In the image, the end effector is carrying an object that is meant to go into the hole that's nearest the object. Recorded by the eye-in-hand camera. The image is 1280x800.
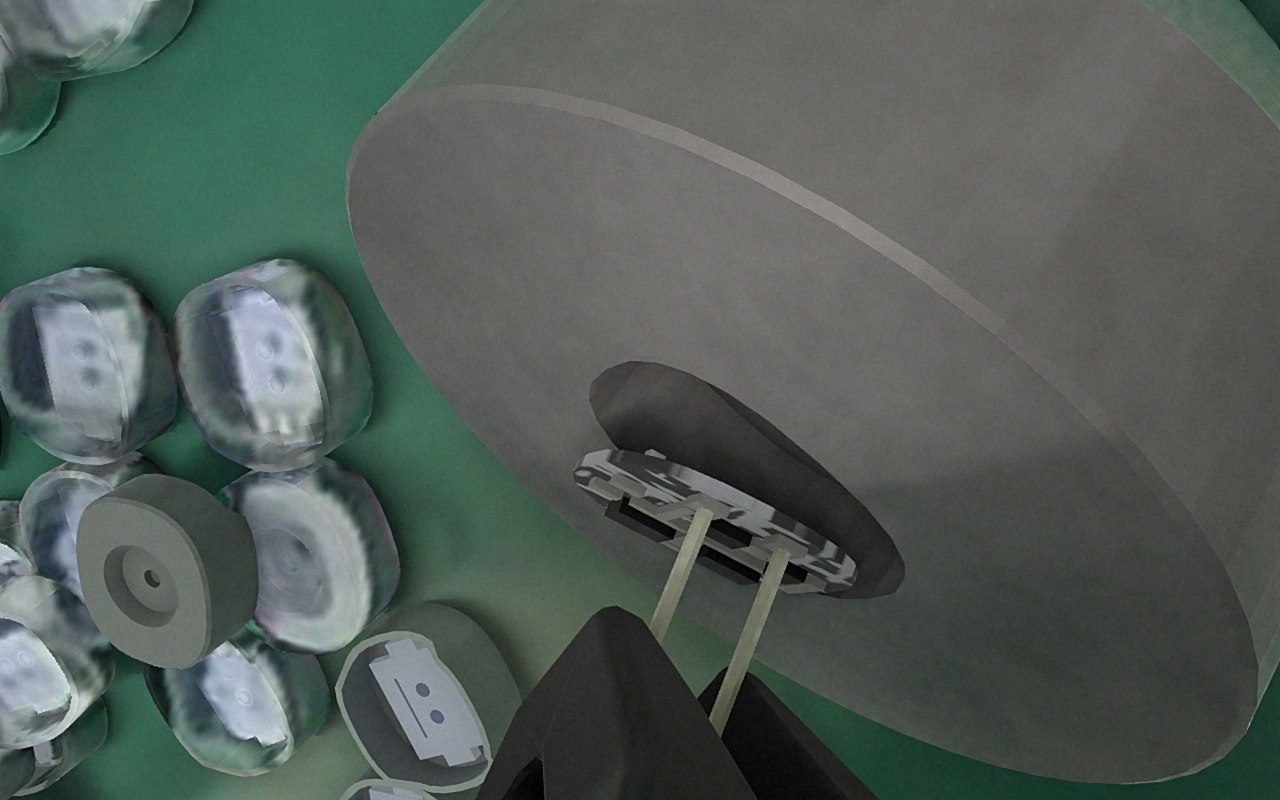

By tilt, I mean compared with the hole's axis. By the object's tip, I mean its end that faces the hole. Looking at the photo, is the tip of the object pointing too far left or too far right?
It's pointing too far left.
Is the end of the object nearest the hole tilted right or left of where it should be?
left
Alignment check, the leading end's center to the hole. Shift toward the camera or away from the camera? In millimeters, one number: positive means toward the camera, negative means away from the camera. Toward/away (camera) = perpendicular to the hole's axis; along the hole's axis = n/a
1.8
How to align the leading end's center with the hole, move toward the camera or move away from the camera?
Toward
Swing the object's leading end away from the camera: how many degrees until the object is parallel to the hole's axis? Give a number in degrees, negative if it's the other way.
5
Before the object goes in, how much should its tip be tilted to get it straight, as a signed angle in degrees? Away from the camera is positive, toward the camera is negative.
+5°
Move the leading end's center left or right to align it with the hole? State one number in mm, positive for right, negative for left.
0.5
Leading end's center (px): (720, 505)
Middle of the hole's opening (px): (740, 486)
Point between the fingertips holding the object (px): (637, 692)
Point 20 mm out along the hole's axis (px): (610, 673)
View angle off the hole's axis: 68 degrees
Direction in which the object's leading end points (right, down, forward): [0.38, -0.87, 0.31]
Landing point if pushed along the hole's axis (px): (731, 489)
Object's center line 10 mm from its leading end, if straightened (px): (657, 595)
